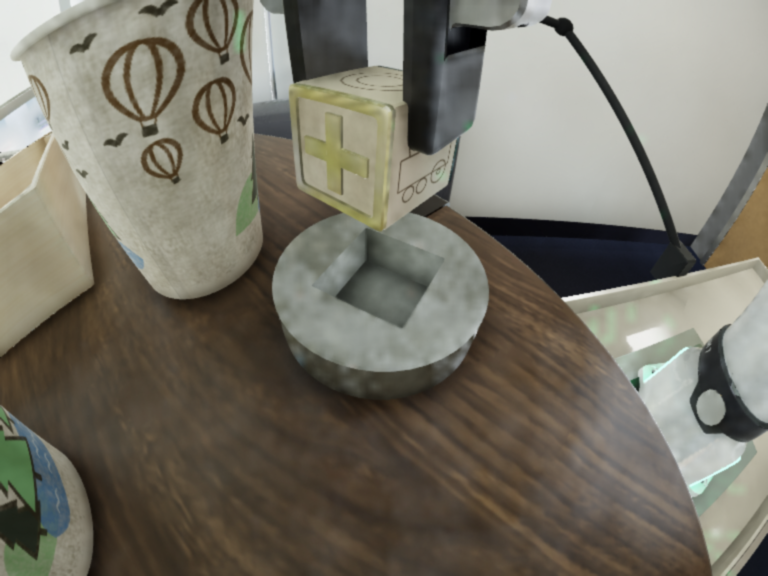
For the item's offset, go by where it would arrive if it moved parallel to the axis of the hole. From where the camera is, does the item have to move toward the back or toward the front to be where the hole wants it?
front
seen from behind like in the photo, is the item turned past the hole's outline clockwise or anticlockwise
clockwise
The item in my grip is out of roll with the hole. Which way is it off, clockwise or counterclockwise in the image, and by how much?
Clockwise, by 10.1°.
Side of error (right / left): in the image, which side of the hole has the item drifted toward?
Left
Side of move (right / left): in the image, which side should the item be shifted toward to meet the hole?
Right
